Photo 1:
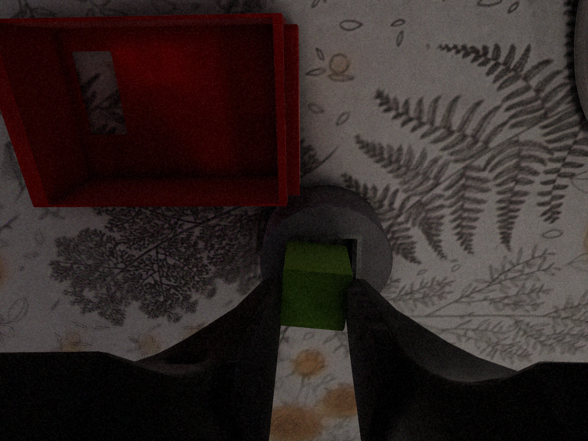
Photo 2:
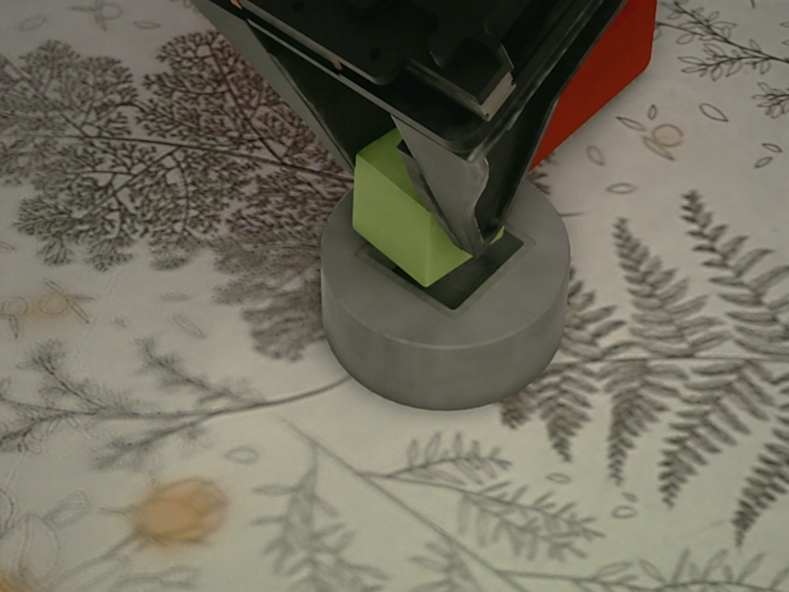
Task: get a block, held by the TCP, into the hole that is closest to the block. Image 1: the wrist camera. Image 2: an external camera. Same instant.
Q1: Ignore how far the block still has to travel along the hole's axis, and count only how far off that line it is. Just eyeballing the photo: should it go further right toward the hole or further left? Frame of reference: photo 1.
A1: It should go further right.
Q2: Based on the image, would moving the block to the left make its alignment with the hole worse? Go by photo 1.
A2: Yes
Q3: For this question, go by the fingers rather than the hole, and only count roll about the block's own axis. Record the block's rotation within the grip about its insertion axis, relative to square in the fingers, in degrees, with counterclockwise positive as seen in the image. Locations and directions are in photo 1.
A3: -6°
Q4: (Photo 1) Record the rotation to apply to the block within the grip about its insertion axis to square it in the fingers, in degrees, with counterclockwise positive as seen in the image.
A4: +6°
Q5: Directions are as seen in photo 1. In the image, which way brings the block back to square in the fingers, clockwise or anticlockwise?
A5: anticlockwise
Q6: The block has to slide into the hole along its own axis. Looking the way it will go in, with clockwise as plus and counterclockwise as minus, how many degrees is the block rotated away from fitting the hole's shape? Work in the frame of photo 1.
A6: +7°
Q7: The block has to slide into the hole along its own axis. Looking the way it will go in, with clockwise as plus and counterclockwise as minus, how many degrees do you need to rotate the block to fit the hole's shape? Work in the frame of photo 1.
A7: -7°
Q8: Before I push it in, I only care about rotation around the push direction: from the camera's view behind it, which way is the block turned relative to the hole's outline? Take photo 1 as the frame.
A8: Clockwise
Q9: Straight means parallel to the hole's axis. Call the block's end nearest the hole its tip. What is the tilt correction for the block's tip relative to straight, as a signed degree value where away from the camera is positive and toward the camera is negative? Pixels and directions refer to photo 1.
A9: -4°
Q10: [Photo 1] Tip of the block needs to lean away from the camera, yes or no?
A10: No
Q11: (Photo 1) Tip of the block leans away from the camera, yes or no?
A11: Yes
